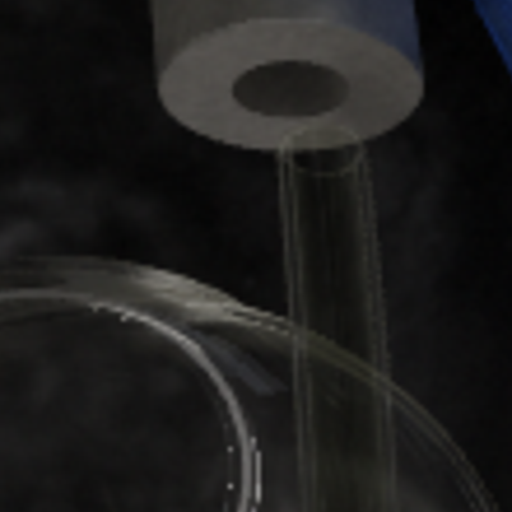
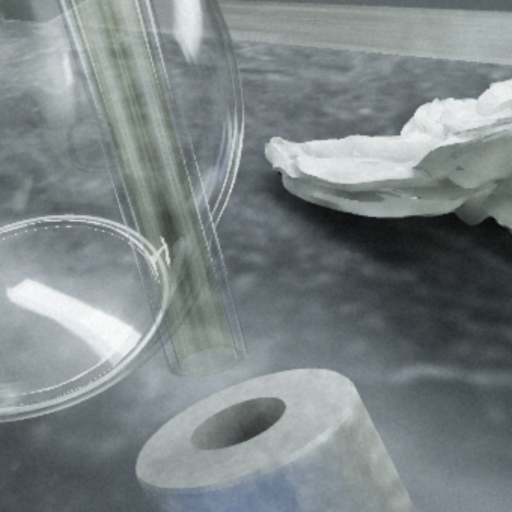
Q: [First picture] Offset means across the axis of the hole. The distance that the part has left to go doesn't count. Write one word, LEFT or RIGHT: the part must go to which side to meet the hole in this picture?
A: LEFT
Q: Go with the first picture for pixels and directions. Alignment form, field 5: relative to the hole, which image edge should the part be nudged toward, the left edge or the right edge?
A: Left edge
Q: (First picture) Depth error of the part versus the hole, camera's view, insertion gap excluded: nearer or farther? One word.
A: nearer
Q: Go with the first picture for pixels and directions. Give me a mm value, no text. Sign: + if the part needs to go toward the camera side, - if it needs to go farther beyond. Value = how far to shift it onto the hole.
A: -2.3
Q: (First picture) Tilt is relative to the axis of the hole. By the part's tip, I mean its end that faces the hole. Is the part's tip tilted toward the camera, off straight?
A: No.
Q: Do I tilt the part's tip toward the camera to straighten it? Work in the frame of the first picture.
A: Yes.
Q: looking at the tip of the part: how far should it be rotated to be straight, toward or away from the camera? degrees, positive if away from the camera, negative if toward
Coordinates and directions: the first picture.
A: -12°
